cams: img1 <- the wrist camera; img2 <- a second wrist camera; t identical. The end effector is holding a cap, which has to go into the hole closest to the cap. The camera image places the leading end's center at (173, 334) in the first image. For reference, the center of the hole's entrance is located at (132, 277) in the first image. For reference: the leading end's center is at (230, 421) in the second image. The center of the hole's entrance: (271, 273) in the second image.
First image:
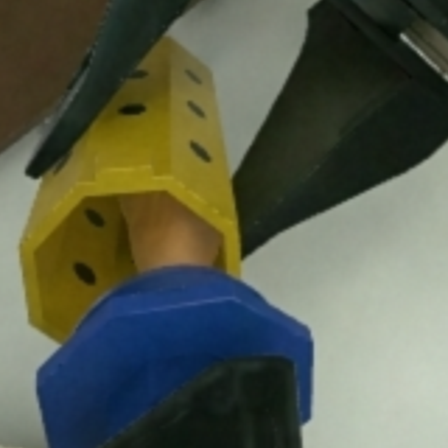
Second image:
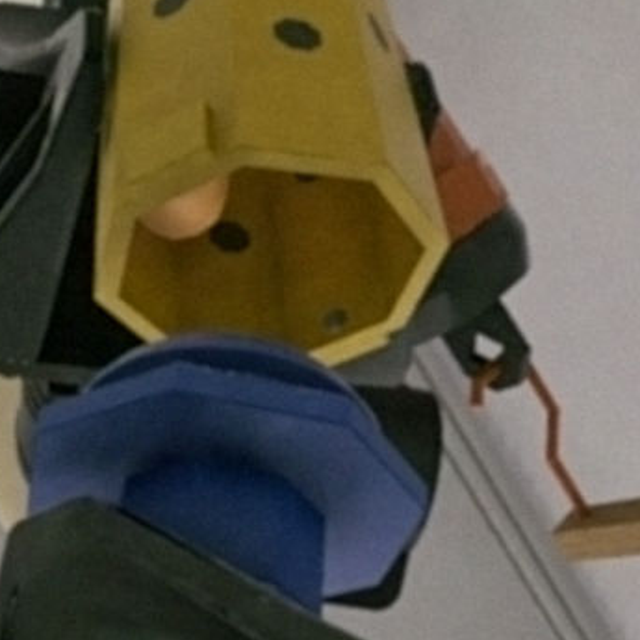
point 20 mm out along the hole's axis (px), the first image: (128, 342)
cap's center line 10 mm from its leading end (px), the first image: (178, 379)
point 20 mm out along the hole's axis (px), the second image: (284, 396)
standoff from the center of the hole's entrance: 20.0 mm
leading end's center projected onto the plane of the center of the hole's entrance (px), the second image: (221, 299)
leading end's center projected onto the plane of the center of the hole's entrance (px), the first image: (172, 270)
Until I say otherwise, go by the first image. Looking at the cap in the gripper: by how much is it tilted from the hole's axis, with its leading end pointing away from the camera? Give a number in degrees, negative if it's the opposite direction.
-9.7
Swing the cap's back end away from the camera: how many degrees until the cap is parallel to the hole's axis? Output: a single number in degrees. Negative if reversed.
-9.7
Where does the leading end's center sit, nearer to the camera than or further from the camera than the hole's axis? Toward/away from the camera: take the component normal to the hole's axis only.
nearer
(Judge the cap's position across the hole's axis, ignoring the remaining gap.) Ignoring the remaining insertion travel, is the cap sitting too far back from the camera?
No.
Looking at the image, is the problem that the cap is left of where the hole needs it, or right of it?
It's right of it.
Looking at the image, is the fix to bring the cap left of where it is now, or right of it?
The fix is to bring it left.
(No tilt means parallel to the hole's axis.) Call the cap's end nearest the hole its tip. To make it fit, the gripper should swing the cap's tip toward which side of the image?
Right
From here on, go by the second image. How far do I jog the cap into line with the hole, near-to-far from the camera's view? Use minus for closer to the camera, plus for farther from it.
-4.8 mm
